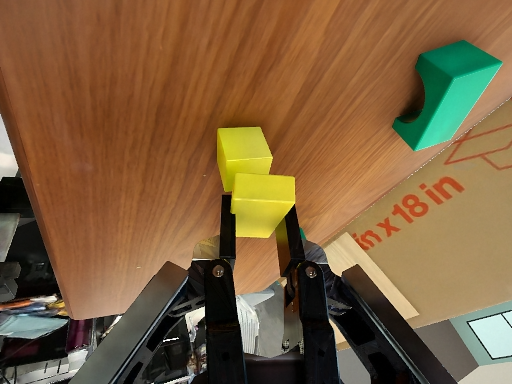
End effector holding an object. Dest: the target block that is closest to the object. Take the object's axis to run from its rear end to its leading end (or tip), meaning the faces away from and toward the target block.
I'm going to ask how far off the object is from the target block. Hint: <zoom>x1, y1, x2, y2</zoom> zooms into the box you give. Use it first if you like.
<zoom>190, 130, 310, 250</zoom>
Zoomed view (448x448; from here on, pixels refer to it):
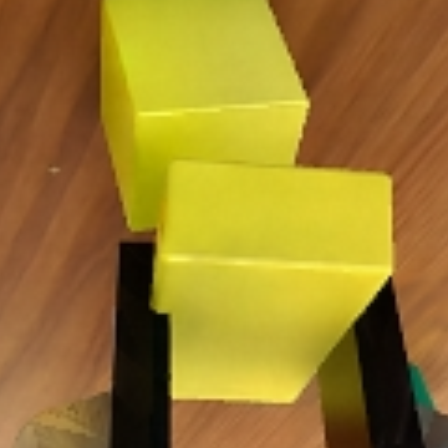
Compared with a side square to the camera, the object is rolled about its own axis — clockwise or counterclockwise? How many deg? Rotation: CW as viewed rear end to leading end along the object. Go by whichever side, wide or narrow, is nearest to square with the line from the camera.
clockwise, 9.1°
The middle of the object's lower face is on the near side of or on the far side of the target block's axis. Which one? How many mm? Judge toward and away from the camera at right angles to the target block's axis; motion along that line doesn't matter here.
0.0 mm
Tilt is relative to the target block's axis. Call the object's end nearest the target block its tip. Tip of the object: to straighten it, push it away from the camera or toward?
Away
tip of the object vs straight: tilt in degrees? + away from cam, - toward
-7.5°
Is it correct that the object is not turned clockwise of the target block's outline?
Yes
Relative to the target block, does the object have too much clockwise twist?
No.
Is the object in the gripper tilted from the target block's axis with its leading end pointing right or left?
right
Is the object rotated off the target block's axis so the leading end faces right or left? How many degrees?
right, 15.9°
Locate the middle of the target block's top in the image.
[216, 172]
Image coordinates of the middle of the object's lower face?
[245, 257]
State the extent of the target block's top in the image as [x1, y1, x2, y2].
[126, 102, 316, 235]
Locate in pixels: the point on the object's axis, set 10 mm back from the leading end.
[245, 318]
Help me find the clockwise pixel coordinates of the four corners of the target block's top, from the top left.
[136, 116], [316, 102], [282, 217], [126, 235]
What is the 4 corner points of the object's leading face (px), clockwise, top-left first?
[168, 152], [392, 169], [296, 327], [142, 319]
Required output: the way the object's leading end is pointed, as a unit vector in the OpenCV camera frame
[-0.01, -0.90, 0.43]
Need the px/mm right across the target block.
6.0
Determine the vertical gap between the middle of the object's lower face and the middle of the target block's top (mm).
17.9 mm
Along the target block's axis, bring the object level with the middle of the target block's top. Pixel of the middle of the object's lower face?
[217, 171]
